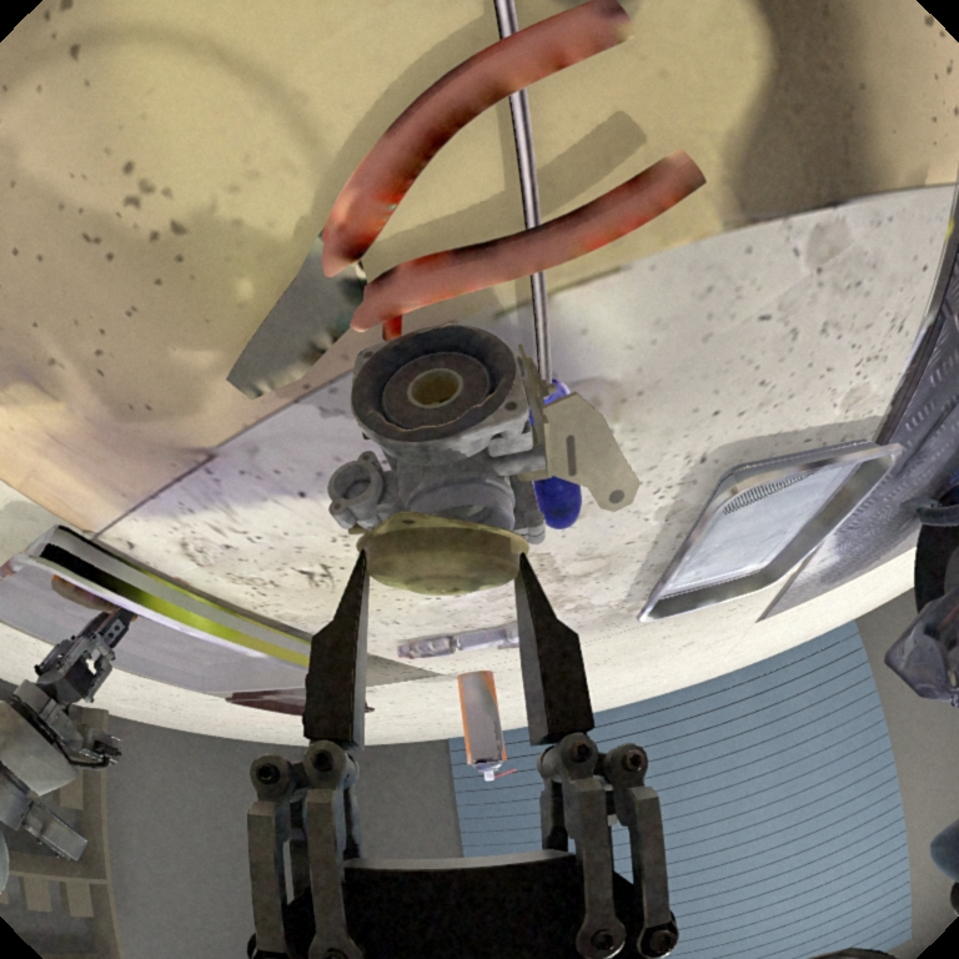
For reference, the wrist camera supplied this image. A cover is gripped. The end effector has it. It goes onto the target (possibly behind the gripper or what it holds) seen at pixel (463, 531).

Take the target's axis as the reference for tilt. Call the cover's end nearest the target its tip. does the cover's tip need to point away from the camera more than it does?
yes
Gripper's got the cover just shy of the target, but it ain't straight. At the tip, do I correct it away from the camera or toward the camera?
Away
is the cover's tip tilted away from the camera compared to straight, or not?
no
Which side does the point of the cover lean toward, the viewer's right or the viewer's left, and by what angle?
The viewer's right, 6°
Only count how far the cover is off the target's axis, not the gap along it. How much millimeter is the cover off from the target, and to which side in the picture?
7.1 mm to the left
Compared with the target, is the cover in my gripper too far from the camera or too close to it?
It's too close to the camera.
